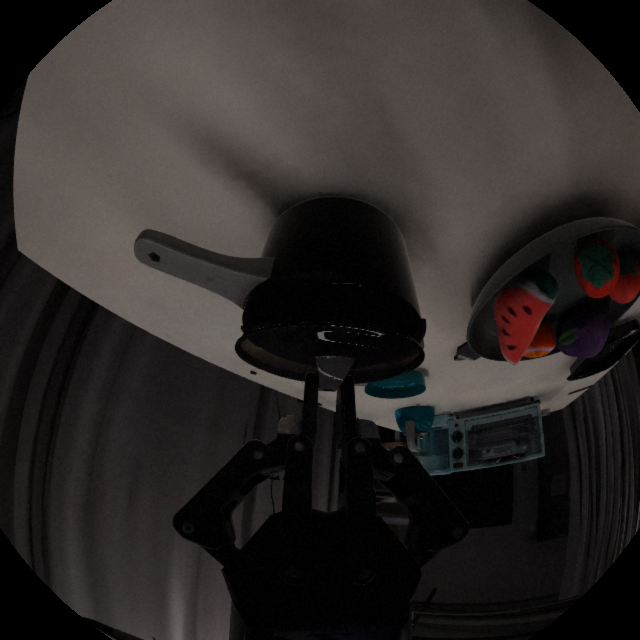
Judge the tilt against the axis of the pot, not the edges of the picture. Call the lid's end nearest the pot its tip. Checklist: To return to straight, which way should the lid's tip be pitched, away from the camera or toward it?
The tip should be pitched 6° away from the camera.
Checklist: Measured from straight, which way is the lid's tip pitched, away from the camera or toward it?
The tip is pitched 6° toward the camera.
